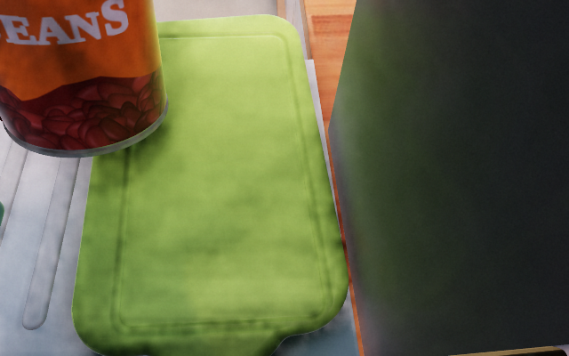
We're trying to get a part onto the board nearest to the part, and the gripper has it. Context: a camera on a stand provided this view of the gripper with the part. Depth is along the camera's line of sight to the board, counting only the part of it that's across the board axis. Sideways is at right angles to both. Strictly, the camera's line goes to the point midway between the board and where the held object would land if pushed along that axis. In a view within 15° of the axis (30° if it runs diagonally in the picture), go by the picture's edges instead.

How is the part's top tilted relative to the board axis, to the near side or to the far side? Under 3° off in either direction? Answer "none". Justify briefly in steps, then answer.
If it were straight, the part would be seen about 45° from end-on
It's seen about 56° from end-on
Its top leans 56 - 45 = 11° to the far side, so its lower end points to the near side
=> Far side
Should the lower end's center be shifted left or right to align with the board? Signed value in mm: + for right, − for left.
26.6
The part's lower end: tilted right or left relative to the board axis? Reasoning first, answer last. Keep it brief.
Lower end at [91, 108]
30 mm back along its center line: [59, 6]
If it were straight, that would be at [35, 24]
The difference has a component of 28.9 px right
At about 4.57 px/mm, that's 28.9 / 4.57 = 6.3 mm
Its top leans asin(6.3 / 30) = 12° that way, so its lower end points left
=> Left
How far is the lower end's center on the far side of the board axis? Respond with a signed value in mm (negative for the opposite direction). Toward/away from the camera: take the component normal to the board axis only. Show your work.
Lower end at [91, 108], board at [210, 149]
Gap along the axis ≈ 10.5 mm
Pushed straight on, it lands at [105, 129]
Its miss has a component of 58.8 px to the far side
Scale that way ≈ 2.52 px/mm
Offset = 58.8 / 2.52 = 23.3 mm
=> 23.3
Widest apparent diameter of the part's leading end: 165 px
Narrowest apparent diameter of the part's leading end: 87 px
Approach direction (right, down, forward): [-0.03, 0.47, 0.88]
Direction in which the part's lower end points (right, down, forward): [-0.11, 0.69, 0.71]
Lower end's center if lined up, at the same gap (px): [205, 129]
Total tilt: 17°
